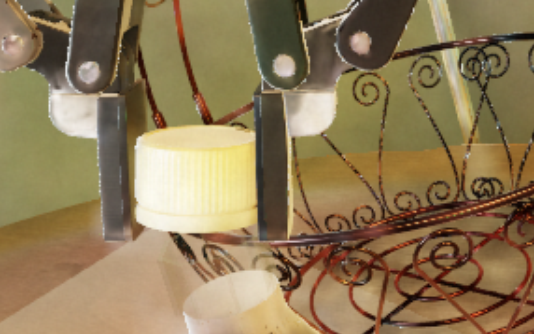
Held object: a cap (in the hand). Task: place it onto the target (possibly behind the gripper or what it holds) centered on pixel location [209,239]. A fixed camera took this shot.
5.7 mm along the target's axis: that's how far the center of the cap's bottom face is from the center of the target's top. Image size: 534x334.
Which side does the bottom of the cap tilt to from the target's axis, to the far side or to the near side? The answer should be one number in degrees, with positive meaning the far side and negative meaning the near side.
-4
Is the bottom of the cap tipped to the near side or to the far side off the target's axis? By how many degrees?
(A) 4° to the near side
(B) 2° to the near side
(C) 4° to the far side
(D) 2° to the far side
A
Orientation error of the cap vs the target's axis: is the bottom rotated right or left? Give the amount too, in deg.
Left, 17°
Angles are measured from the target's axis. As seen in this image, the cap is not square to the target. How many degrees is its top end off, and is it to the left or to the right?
17 degrees, to the right
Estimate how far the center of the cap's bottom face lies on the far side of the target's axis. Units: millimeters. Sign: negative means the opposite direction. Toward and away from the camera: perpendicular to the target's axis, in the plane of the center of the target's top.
3.5
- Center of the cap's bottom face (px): [201, 214]
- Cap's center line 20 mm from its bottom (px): [200, 136]
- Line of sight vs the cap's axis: 75°
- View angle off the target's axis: 69°
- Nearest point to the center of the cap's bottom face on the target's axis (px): [202, 218]
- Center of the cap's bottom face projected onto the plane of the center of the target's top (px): [207, 234]
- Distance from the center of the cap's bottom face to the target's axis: 3.5 mm
